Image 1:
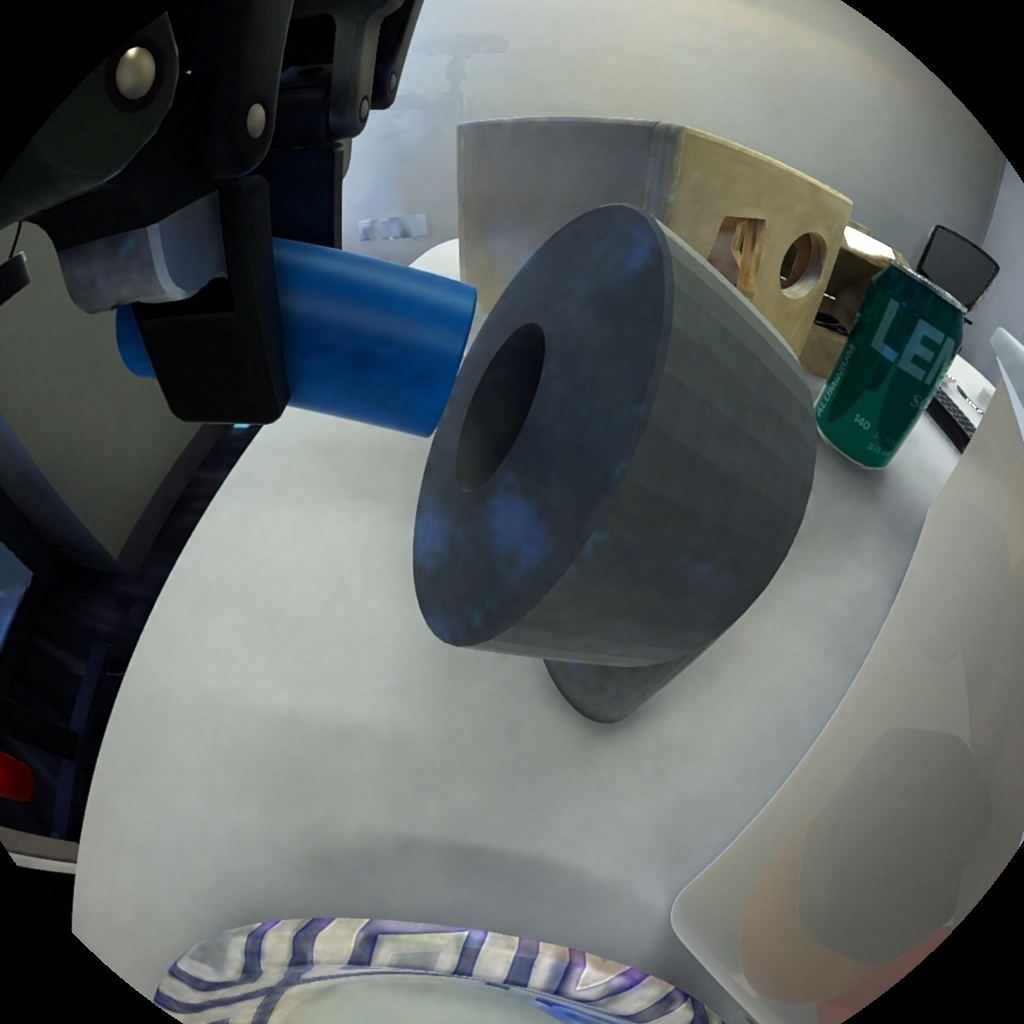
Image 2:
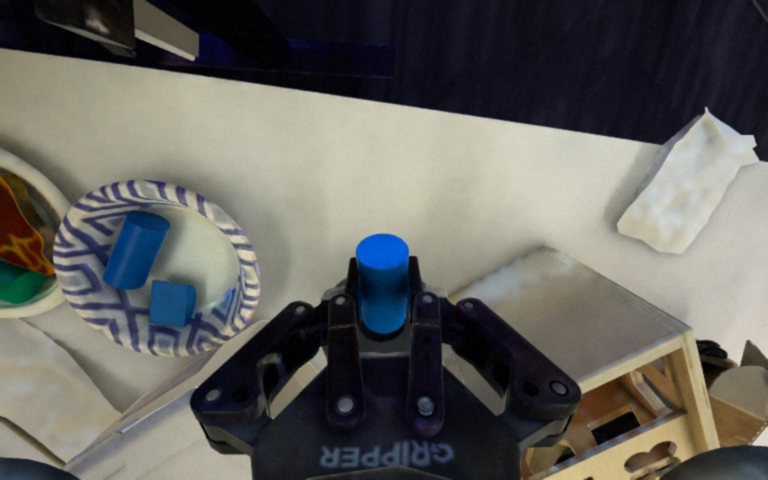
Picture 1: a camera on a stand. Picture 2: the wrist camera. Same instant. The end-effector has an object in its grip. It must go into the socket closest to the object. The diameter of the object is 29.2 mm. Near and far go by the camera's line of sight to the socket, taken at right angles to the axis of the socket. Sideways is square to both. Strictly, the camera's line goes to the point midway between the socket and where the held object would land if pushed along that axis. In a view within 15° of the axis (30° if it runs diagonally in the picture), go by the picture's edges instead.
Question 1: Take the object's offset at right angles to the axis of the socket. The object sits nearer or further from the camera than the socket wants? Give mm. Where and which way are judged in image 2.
Nearer, 3.8 mm.

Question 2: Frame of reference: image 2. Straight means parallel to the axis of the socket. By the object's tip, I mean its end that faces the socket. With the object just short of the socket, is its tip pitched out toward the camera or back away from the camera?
Out toward the camera

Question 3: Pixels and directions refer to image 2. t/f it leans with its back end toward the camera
false

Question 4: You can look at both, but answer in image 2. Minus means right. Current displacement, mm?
-1.9 mm

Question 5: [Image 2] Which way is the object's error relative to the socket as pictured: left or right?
Right

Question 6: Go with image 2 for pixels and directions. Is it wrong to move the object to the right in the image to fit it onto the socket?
Yes
